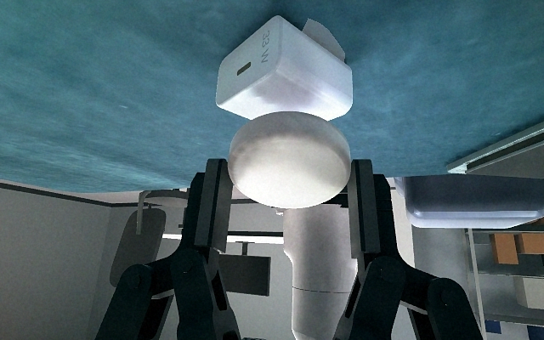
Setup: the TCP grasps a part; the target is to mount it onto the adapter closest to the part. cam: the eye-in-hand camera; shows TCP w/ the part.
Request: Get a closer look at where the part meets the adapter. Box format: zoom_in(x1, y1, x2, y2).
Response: zoom_in(140, 10, 410, 280)
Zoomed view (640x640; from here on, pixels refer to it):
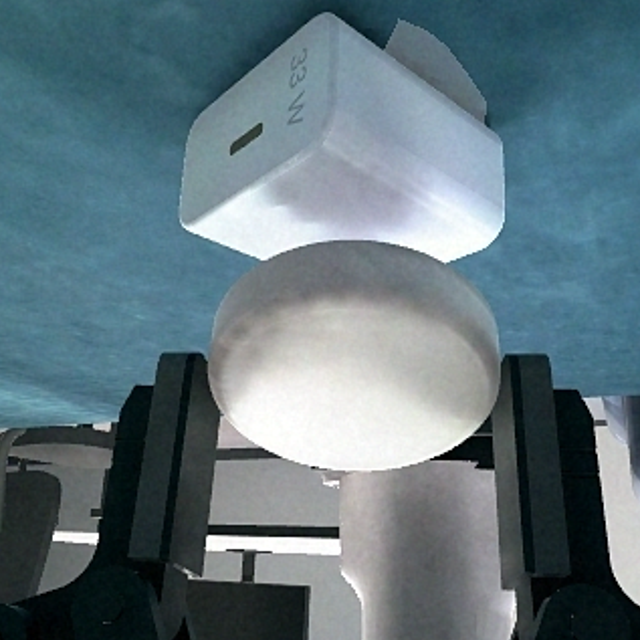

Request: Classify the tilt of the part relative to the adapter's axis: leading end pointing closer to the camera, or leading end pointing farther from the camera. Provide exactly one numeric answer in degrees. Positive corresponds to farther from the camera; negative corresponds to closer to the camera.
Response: 23.7

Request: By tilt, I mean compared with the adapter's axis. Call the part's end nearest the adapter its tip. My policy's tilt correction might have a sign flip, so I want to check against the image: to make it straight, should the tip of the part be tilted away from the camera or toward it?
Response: The tip should be tilted toward the camera.

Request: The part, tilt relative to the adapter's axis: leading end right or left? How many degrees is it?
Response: 0.7° right

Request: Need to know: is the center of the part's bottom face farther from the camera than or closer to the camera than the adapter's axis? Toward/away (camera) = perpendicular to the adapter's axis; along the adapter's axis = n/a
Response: closer

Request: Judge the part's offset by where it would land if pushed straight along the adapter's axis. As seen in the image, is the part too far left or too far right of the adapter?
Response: Too far right

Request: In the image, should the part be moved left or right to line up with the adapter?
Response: Left

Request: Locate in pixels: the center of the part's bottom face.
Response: (353, 349)

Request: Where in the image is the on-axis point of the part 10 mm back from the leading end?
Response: (351, 388)

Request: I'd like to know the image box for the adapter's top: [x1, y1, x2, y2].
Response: [180, 145, 496, 300]

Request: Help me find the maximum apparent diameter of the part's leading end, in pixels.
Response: 284

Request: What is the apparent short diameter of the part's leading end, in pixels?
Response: 192

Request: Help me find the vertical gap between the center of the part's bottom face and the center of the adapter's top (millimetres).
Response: 26

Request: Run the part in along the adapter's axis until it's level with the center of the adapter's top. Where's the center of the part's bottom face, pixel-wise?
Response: (357, 228)

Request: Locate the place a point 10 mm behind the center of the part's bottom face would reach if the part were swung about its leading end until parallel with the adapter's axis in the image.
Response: (351, 398)
